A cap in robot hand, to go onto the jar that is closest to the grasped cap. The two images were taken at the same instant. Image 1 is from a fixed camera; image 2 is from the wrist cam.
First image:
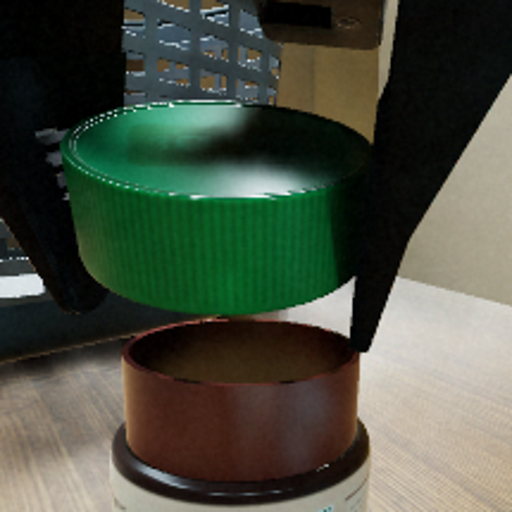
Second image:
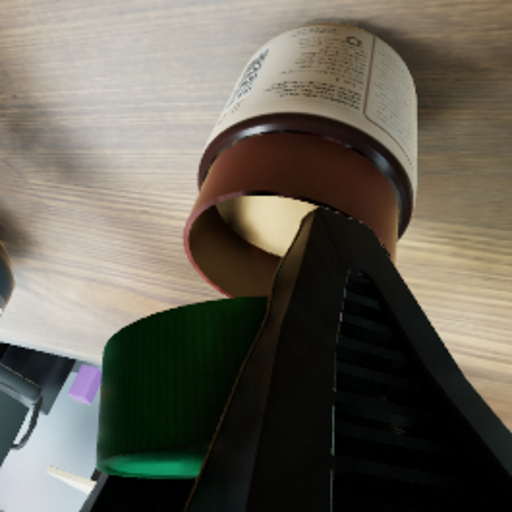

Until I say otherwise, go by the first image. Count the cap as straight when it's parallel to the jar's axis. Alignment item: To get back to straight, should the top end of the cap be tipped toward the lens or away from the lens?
The top end should be tipped 21° away from the lens.

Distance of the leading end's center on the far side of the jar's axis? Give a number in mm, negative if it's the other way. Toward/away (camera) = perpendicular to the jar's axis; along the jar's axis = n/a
+3.8

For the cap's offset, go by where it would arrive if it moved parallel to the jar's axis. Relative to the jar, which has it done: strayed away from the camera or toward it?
away
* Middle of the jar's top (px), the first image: (245, 345)
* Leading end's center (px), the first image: (228, 238)
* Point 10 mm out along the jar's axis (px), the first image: (245, 307)
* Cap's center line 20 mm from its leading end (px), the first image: (225, 157)
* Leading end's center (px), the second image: (241, 353)
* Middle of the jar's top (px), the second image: (281, 266)
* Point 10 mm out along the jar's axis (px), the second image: (274, 296)
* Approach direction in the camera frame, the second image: [0.29, -0.74, 0.61]
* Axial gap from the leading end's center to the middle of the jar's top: 26.3 mm
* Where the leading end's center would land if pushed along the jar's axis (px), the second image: (265, 268)
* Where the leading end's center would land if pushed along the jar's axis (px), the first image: (229, 341)

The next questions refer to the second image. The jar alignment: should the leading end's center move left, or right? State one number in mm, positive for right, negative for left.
+4.3

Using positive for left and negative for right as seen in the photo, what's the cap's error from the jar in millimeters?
+4.3 mm

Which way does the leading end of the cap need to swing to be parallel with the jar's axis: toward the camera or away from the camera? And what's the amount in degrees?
Away, 4 deg

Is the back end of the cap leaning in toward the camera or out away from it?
away
